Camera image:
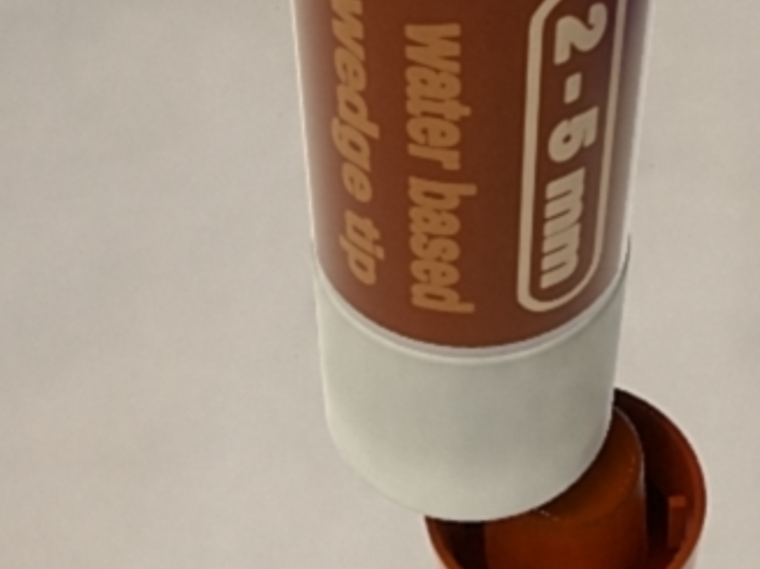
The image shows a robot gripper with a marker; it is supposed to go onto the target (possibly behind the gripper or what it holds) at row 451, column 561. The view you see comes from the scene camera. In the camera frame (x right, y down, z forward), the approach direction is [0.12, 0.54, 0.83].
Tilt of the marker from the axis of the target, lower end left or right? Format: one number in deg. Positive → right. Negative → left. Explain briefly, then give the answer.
Lower end at [467, 401]
30 mm back along its center line: [472, 56]
If it were straight, that would be at [428, 65]
The difference has a component of 44.1 px right
At about 20.4 px/mm, that's 44.1 / 20.4 = 2.2 mm
Its upper end leans asin(2.2 / 30) = 4° that way, so its lower end points left
Answer: -4
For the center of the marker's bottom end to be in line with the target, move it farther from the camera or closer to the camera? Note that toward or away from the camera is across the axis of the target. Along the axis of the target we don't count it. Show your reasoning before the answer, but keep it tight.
Lower end at [467, 401], target at [561, 451]
Gap along the axis ≈ 3.3 mm
Pushed straight on, it lands at [471, 431]
Its miss has a component of 27.6 px farther from the camera
Scale that way ≈ 13.48 px/mm
Offset = 27.6 / 13.48 = 2.0 mm
Answer: closer
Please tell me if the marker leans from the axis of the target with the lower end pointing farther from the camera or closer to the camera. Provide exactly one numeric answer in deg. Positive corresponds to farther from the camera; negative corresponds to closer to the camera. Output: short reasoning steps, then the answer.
If it were straight, the marker would be seen about 34° from end-on
It's seen about 35° from end-on
Its upper end leans 35 - 34 = 1° farther from the camera, so its lower end points closer to the camera
Answer: -1
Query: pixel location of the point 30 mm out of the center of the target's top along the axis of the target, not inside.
[546, 131]
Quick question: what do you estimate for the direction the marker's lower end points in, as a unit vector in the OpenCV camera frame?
[0.05, 0.56, 0.83]
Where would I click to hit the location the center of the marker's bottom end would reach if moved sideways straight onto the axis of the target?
[559, 422]
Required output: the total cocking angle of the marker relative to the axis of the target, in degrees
4
